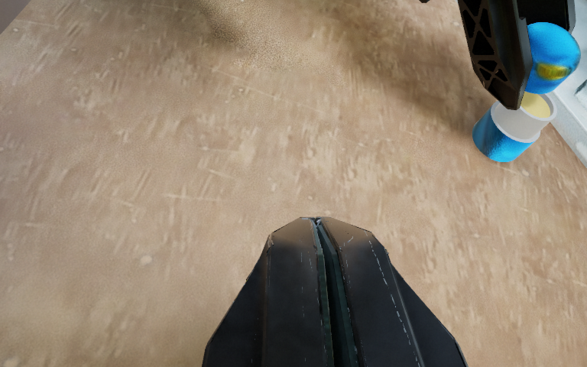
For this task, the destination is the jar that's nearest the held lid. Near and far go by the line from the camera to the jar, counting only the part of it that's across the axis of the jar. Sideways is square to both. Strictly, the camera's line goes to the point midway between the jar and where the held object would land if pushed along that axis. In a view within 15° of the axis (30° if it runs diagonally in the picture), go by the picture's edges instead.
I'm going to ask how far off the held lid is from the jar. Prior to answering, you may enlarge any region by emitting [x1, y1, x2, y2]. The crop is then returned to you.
[437, 0, 587, 150]
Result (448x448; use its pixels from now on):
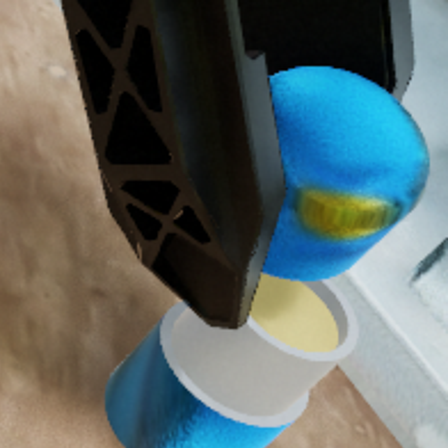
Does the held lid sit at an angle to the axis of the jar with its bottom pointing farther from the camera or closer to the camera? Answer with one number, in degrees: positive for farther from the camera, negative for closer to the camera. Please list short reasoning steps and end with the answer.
Bottom at (278, 206)
10 mm back along its center line: (311, 171)
If it were straight, that would be at (315, 165)
The difference has a component of 6.1 px closer to the camera
At about 3.21 px/mm, that's 6.1 / 3.21 = 1.9 mm
Its tail end leans asin(1.9 / 10) = 11° that way, so its bottom points farther from the camera
=> 11
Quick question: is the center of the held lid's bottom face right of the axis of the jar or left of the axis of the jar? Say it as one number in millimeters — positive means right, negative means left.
-13.7
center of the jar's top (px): (291, 303)
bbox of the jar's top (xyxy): [224, 248, 359, 361]
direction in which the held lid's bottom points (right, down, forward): [-0.11, 0.39, 0.92]
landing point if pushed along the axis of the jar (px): (236, 252)
